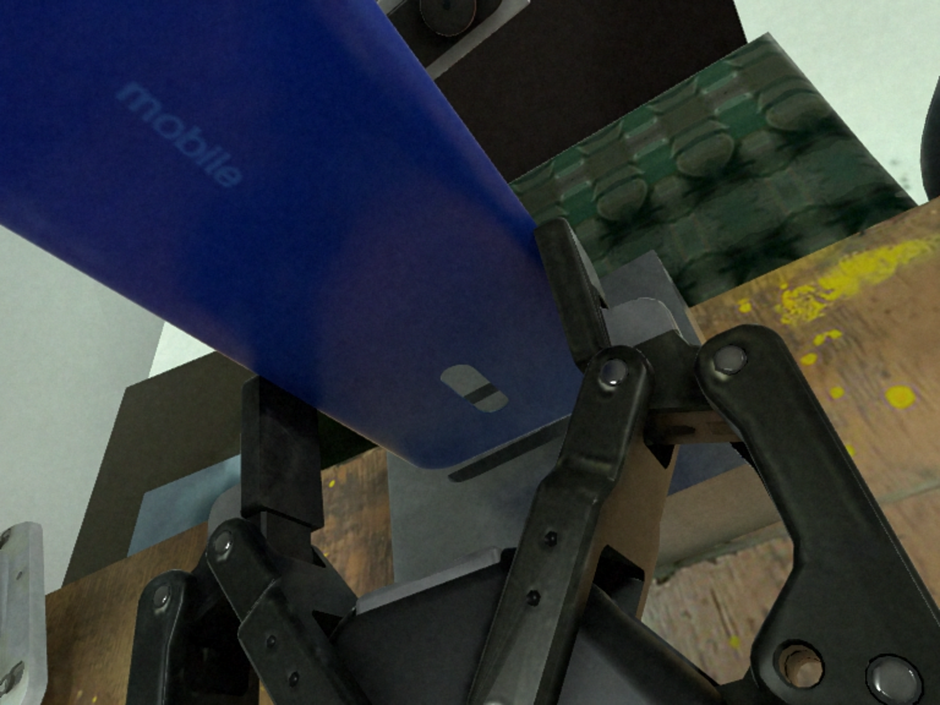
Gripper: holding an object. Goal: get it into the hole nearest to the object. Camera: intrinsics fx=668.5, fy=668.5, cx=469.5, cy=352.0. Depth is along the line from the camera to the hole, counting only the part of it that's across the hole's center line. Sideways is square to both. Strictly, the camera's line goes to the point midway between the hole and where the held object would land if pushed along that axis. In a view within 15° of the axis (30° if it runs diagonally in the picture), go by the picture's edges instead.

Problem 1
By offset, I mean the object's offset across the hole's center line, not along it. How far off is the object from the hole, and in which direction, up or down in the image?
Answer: 1.7 mm down

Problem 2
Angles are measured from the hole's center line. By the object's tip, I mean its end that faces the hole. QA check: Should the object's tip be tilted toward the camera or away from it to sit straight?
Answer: The tip should be tilted 6° toward the camera.

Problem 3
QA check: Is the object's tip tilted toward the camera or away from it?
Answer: The tip is tilted 6° away from the camera.

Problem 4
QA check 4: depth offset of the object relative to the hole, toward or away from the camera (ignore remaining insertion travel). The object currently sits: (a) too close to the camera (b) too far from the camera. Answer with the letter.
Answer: a
